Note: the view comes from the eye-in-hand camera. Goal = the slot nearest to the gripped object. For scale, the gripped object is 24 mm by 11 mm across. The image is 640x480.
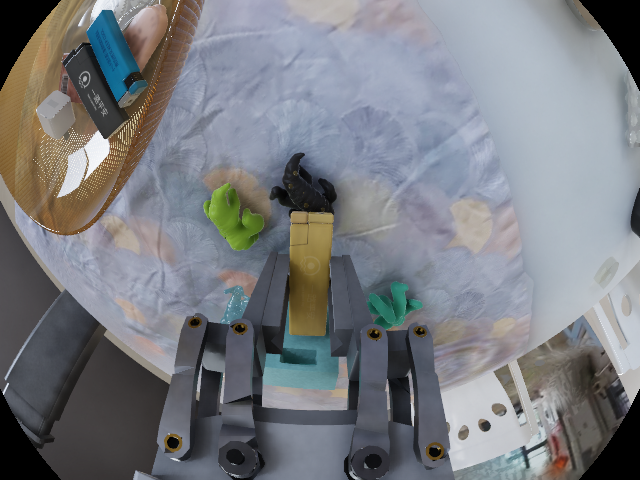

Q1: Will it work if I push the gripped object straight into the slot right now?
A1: Not yet. Tilt the gripped object's rear end 2° left and 20° toward the camera, pivoting on its leading end. Roll it 4° clockwise, as seen from its rear end. Move the gripped object 5.8 mm left and 14.9 mm toward the camera. Then slide it straight in.
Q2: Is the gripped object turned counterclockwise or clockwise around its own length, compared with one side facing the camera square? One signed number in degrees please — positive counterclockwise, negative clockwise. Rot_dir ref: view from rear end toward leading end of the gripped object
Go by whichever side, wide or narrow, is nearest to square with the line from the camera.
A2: 1
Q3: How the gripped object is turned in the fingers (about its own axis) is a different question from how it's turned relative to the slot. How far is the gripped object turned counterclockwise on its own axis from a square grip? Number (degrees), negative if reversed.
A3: 1
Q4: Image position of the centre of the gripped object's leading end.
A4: (307, 332)
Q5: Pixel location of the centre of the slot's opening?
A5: (299, 356)
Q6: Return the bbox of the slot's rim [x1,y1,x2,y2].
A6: [279, 347, 318, 365]
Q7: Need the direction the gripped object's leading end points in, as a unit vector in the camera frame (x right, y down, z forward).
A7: [-0.05, 0.97, 0.23]
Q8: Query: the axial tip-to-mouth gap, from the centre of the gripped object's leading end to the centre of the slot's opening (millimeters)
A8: 8.0
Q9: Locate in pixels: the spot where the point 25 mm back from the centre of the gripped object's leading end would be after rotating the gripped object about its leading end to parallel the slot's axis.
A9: (307, 308)
